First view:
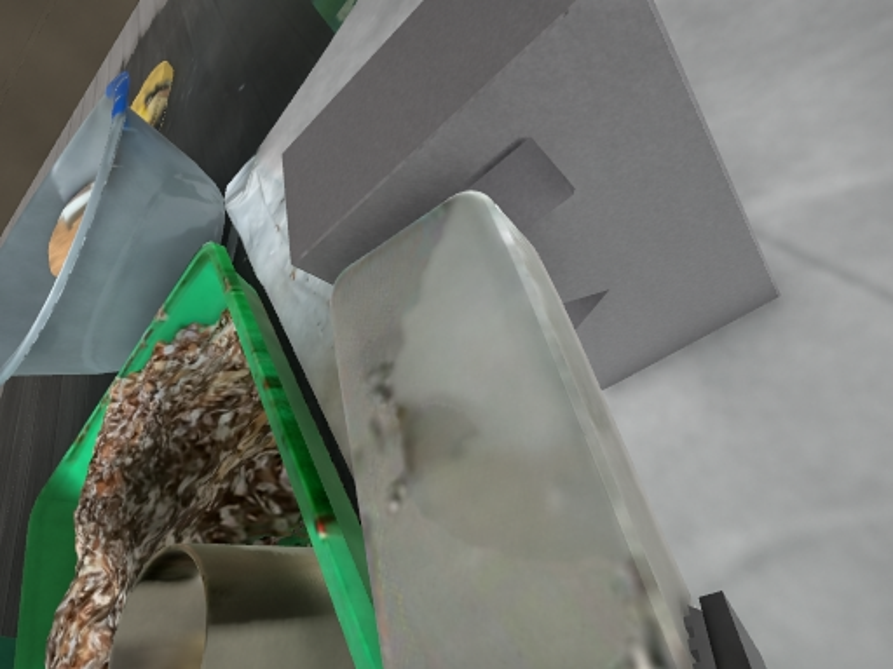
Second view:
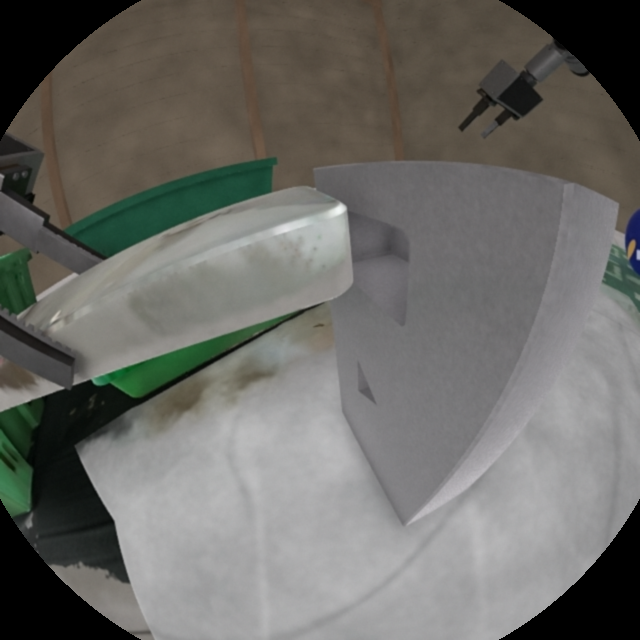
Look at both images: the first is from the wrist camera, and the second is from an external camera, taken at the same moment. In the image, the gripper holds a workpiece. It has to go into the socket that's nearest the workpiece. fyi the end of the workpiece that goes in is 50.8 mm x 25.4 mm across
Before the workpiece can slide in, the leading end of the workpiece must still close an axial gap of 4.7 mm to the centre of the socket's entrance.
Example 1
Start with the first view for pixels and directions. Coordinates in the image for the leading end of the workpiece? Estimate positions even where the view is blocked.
(424, 253)
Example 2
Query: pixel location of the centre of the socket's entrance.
(472, 227)
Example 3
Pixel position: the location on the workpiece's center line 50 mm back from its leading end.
(474, 431)
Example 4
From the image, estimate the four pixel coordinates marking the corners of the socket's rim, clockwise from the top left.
(368, 262), (525, 130), (577, 191), (432, 298)
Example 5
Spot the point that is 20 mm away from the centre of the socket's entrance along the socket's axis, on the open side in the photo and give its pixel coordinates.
(493, 283)
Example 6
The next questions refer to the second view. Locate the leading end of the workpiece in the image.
(330, 226)
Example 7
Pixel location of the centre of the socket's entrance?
(359, 253)
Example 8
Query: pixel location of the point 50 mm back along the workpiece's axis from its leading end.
(189, 268)
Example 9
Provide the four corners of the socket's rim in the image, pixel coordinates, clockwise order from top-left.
(327, 204), (409, 231), (404, 329), (334, 265)
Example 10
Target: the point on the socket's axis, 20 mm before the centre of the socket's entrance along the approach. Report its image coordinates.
(299, 267)
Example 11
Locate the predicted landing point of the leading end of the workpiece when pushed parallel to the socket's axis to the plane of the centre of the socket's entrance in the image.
(342, 224)
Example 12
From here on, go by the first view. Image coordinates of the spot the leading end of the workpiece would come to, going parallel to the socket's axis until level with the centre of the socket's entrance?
(421, 241)
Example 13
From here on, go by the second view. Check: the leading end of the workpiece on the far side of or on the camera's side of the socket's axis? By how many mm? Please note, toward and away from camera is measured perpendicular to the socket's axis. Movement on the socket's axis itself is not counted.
Far side, 9.1 mm
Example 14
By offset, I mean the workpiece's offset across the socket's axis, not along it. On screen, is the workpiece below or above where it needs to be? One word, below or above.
above
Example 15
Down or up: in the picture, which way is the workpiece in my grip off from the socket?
up
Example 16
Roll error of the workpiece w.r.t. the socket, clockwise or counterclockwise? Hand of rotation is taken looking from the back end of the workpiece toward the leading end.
Clockwise
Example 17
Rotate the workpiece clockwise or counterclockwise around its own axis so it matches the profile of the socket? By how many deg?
Counterclockwise, 5.6°
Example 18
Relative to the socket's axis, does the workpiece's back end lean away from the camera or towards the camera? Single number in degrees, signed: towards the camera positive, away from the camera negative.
-2.8
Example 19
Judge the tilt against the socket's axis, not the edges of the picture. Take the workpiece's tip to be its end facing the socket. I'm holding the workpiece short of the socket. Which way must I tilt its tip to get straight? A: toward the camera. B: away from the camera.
B
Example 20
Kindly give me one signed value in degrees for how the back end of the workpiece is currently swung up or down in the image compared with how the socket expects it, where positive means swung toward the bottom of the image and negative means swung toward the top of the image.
+1.9°
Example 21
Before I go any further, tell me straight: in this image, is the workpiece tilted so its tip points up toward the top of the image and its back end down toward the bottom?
Yes
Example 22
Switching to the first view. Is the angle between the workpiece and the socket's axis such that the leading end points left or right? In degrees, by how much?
Right, 0.7°
